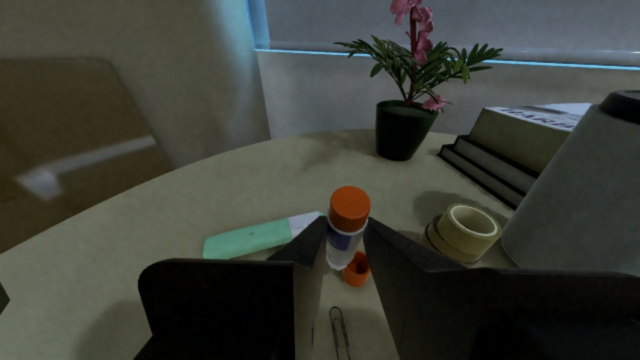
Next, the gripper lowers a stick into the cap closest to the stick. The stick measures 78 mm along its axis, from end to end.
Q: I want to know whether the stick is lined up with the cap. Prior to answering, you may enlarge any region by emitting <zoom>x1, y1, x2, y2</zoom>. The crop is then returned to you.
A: <zoom>280, 200, 380, 300</zoom>
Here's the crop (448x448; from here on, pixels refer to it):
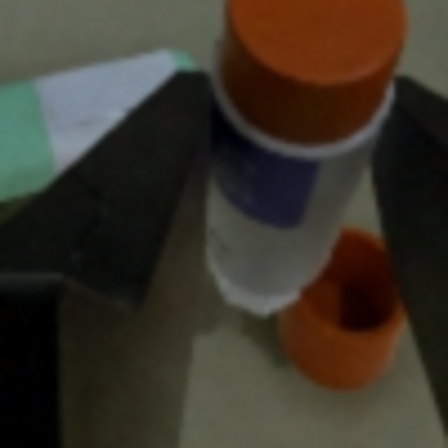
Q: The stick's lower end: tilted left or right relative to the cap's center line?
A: left
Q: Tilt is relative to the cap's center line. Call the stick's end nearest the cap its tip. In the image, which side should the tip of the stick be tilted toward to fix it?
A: Right
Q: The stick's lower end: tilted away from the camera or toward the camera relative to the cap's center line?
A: away
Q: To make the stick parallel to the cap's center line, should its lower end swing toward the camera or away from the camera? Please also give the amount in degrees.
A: toward, 12.6°
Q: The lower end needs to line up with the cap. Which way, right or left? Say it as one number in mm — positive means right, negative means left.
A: 15.4
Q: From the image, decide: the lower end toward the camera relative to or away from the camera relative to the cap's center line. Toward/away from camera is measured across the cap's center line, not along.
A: toward
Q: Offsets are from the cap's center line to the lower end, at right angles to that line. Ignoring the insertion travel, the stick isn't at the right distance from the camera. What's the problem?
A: It's too close to the camera.
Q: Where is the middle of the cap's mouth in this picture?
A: [348, 280]
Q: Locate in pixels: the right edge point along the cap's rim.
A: [402, 296]
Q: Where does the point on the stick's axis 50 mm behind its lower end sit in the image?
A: [288, 130]
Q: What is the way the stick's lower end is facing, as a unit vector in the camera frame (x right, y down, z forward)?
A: [0.00, 0.65, 0.76]
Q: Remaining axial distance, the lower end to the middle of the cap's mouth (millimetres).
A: 6.0 mm
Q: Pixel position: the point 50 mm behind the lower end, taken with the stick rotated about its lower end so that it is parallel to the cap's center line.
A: [288, 58]
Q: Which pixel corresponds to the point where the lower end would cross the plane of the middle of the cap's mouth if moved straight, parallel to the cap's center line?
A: [256, 282]
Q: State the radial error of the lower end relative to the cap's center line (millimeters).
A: 16.3 mm
